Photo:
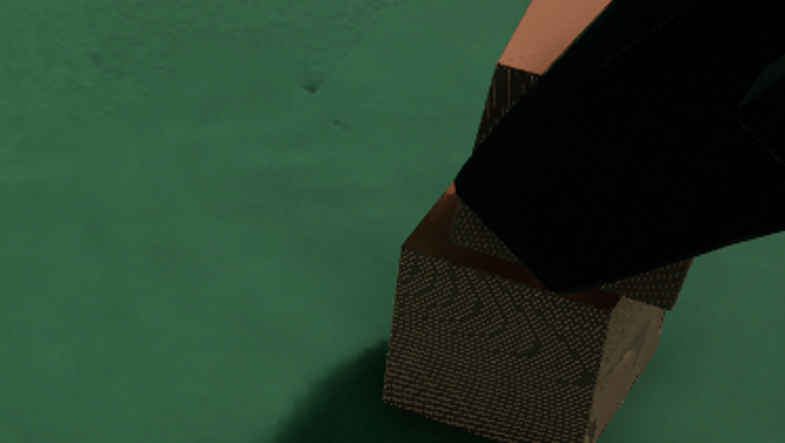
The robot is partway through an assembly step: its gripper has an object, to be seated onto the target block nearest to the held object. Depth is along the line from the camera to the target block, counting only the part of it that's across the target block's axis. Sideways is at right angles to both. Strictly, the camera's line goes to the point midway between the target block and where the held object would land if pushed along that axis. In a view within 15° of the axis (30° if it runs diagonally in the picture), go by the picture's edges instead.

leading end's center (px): (587, 212)
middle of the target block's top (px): (547, 217)
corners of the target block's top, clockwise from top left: (488, 132), (695, 189), (611, 312), (398, 246)
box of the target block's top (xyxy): [398, 132, 695, 312]
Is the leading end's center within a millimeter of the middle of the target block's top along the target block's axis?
no
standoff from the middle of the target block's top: 4.6 mm
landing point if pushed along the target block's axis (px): (582, 238)
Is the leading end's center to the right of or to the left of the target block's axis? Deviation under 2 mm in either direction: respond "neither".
right
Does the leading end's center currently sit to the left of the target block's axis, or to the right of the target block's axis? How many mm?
right, 5.0 mm
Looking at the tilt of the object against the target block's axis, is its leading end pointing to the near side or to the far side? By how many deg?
far side, 0.8°
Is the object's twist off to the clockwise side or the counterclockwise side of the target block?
counterclockwise
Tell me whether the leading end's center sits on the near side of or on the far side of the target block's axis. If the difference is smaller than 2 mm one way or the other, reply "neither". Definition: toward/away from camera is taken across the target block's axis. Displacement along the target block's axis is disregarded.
near side
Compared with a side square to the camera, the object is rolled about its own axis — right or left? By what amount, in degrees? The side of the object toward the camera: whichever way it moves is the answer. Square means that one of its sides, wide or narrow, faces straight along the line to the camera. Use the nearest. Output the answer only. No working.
left, 4.0°
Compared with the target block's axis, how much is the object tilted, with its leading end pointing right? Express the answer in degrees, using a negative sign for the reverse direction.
-5.6
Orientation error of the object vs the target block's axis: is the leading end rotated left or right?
left
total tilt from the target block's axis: 5.7°
